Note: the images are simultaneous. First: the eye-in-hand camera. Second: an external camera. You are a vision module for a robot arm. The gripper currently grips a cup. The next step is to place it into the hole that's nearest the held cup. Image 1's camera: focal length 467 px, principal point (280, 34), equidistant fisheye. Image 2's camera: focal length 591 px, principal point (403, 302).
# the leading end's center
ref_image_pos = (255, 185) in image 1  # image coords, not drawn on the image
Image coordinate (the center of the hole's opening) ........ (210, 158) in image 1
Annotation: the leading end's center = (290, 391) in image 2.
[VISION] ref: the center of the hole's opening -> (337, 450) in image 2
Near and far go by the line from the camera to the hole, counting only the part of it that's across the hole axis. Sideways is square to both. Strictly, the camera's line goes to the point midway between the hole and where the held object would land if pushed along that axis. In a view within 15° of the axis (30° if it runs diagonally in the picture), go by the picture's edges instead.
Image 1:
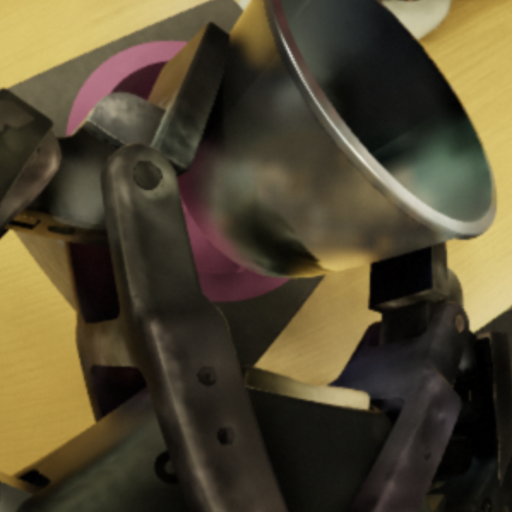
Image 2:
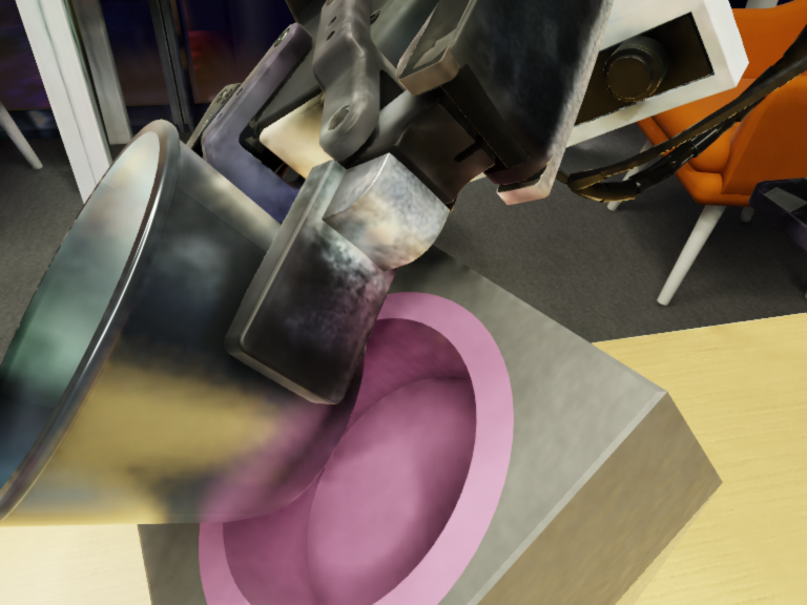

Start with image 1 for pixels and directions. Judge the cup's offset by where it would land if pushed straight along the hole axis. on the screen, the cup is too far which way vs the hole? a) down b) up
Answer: a
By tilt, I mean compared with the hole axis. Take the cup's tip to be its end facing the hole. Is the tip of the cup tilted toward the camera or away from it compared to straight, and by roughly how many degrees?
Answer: Toward the camera, 13°
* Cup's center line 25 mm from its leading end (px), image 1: (317, 141)
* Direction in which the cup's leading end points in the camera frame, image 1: [-0.66, 0.62, 0.42]
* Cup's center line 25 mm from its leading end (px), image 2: (193, 356)
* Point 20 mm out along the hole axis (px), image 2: (277, 412)
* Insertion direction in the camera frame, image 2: [0.56, 0.55, 0.62]
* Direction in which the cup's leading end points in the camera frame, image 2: [0.71, 0.39, 0.58]
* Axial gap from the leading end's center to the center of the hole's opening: 10 mm
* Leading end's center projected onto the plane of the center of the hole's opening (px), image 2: (318, 410)
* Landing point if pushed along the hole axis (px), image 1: (238, 197)
